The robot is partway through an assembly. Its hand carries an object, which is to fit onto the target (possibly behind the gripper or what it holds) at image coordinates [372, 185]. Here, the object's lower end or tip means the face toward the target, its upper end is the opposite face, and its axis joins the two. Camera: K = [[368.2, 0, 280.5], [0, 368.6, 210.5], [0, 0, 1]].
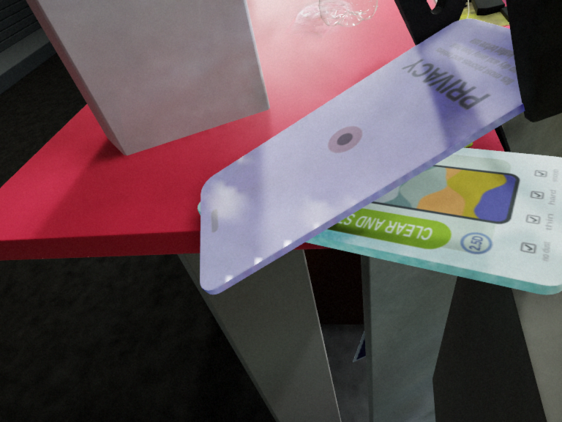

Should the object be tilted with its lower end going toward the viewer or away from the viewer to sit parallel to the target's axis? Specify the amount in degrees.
6 degrees toward

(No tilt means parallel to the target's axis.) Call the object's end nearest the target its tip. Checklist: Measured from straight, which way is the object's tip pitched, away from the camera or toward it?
The tip is pitched 6° away from the camera.

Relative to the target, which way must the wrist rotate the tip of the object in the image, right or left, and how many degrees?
Left, 18 degrees

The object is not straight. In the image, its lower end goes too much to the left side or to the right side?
right

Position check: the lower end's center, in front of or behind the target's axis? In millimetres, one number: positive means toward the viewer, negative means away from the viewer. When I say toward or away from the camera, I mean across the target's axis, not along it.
6.7

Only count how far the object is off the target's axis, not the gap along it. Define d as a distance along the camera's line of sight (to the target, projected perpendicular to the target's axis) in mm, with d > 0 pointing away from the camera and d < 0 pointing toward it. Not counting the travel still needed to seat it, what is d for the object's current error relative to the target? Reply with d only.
-6.7
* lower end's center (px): [348, 146]
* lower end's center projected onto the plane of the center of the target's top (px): [352, 196]
